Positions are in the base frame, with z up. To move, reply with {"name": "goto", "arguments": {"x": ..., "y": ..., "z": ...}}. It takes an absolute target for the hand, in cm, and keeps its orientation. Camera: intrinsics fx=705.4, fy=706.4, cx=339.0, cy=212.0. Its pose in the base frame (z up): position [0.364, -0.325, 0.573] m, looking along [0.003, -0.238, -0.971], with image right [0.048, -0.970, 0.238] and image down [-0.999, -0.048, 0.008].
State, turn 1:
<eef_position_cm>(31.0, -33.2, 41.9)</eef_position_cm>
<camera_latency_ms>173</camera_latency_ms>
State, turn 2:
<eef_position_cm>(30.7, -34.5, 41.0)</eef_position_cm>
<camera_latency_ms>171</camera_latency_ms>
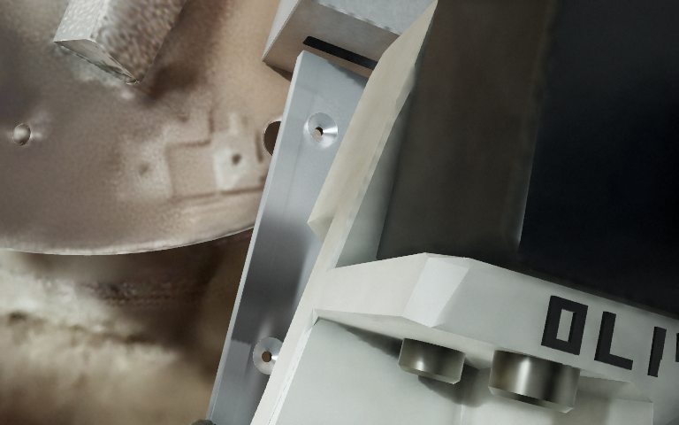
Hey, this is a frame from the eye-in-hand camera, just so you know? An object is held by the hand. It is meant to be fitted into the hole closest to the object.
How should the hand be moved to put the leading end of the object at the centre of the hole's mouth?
{"name": "goto", "arguments": {"x": 31.1, "y": -34.9, "z": 41.0}}

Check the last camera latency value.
171 ms

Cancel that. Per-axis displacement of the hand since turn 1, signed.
(-0.3, -1.3, -0.9)

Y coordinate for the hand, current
-34.5
